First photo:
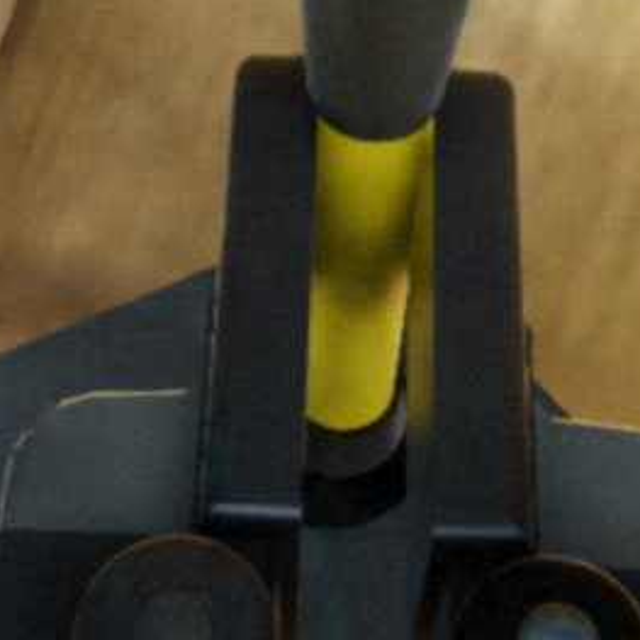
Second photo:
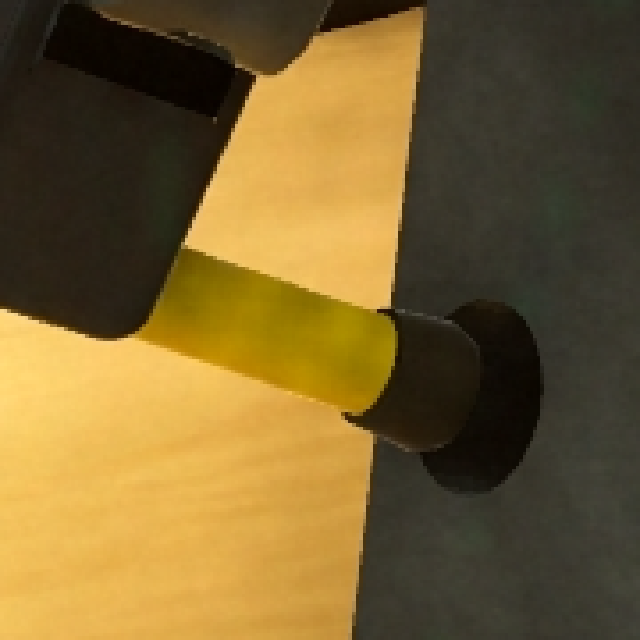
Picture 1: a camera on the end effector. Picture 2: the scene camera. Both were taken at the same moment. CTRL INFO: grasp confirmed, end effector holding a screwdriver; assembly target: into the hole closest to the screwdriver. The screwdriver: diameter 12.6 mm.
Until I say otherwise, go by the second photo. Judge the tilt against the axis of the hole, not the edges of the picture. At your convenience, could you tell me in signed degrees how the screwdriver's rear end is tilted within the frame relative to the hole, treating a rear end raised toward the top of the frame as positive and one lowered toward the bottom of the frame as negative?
+9°
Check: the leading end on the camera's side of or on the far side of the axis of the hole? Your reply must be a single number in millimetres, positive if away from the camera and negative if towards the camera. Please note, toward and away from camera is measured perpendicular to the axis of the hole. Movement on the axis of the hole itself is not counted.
0.5
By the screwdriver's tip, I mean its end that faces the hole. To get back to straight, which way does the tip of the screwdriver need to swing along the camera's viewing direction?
Away from the camera
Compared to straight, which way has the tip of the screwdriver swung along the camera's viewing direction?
Toward the camera
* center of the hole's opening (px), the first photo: (338, 441)
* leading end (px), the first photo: (337, 424)
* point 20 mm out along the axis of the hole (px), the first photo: (297, 328)
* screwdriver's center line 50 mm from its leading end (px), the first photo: (369, 130)
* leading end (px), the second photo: (448, 392)
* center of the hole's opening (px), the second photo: (475, 397)
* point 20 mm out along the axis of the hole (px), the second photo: (308, 371)
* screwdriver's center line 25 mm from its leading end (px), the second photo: (217, 312)
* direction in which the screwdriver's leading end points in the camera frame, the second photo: [0.82, 0.27, 0.50]
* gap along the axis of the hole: 3.0 mm
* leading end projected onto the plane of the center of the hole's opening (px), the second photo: (472, 396)
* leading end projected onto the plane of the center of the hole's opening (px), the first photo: (343, 440)
